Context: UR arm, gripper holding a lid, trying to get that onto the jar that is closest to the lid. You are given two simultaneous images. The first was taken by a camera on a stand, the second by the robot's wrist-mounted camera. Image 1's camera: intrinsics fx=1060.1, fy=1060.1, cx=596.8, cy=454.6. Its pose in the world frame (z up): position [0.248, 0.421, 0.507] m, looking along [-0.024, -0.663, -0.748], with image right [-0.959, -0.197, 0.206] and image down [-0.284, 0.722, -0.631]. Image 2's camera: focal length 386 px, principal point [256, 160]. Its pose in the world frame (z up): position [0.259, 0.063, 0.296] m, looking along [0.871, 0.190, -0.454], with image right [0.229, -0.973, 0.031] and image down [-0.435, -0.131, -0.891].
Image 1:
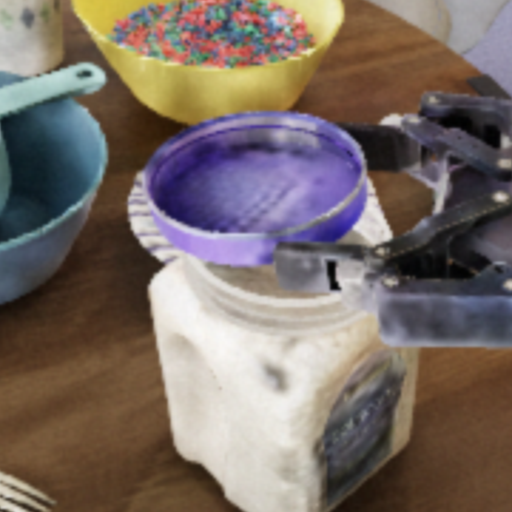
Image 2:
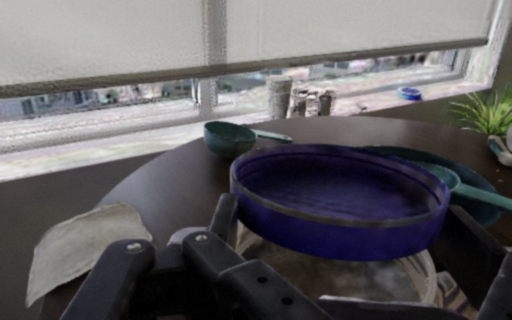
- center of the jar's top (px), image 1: [290, 233]
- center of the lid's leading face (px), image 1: [262, 201]
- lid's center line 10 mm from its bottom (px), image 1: [258, 181]
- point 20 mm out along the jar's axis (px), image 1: [289, 197]
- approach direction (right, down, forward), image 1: [-0.21, 0.63, 0.75]
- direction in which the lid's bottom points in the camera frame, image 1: [-0.06, 0.65, 0.76]
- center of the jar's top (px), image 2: [327, 248]
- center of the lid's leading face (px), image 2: [330, 206]
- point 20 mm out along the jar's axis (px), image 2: [333, 210]
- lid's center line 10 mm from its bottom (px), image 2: [333, 185]
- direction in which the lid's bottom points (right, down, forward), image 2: [-0.05, 0.95, 0.31]
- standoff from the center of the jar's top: 1.4 cm
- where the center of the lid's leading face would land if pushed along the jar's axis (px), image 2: [327, 232]
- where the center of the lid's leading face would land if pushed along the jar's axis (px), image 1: [263, 227]
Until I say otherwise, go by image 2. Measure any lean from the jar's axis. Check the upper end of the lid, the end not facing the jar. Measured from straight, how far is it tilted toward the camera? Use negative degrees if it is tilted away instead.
-9°
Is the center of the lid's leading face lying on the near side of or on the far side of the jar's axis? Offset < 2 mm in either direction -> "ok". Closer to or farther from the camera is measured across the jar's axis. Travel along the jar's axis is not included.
far side
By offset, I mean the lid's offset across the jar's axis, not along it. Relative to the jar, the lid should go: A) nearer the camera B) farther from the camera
A
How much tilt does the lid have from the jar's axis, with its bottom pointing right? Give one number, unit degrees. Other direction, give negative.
1
